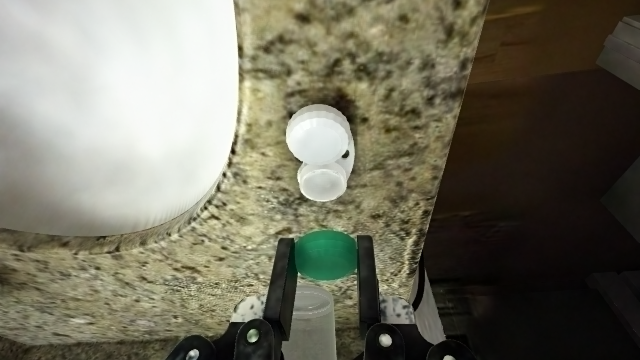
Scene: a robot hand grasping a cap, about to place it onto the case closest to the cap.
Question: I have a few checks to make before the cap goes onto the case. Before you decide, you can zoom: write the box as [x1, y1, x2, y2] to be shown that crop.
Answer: [240, 110, 420, 290]
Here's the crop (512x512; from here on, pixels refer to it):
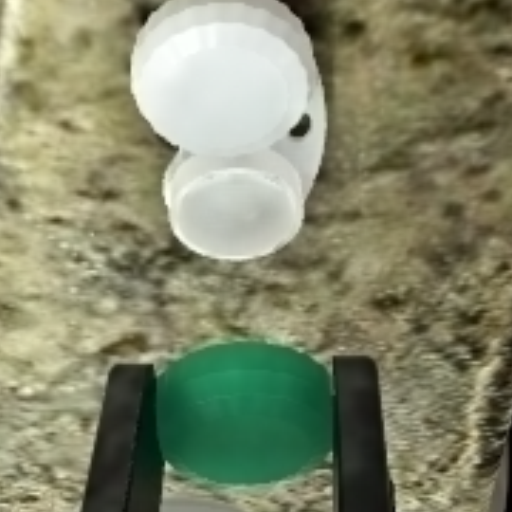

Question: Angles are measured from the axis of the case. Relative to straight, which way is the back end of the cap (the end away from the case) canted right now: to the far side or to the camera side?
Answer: Camera side

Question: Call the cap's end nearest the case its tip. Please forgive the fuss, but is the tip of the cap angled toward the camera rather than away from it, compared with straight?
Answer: No

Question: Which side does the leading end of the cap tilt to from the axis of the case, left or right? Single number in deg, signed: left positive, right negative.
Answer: -0.5

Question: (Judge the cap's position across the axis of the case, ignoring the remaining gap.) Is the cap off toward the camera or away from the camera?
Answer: away from the camera

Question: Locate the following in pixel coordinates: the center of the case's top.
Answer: [236, 217]

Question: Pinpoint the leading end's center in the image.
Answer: [244, 397]

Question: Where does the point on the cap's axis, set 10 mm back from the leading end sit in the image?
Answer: [245, 450]

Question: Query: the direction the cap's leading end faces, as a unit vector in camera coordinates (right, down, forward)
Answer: [-0.01, -0.68, 0.74]

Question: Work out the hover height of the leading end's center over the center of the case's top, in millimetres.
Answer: 38

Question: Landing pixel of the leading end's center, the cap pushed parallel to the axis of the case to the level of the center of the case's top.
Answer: [237, 233]

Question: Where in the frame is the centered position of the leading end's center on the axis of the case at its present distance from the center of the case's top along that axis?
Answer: [242, 383]

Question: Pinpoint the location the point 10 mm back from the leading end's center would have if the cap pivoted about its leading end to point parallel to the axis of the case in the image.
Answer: [246, 451]
